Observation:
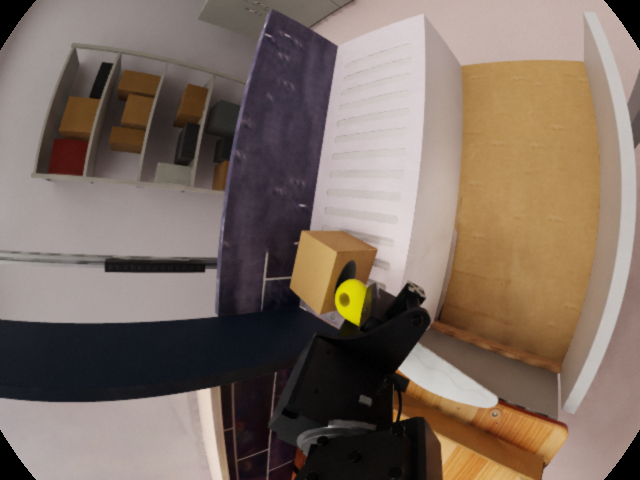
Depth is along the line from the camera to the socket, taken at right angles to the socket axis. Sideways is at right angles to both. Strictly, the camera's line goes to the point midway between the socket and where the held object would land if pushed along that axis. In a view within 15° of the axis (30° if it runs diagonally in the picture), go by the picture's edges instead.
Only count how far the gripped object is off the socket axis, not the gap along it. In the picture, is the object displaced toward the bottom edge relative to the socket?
Yes
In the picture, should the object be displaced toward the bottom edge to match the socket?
No
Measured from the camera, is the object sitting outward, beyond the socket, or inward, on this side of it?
Inward
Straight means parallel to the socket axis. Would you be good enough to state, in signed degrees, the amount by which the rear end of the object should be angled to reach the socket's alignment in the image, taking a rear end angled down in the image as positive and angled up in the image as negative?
-3.6°
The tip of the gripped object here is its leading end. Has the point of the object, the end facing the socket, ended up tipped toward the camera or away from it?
Toward the camera
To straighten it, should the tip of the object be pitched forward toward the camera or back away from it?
The tip should be pitched back away from the camera.
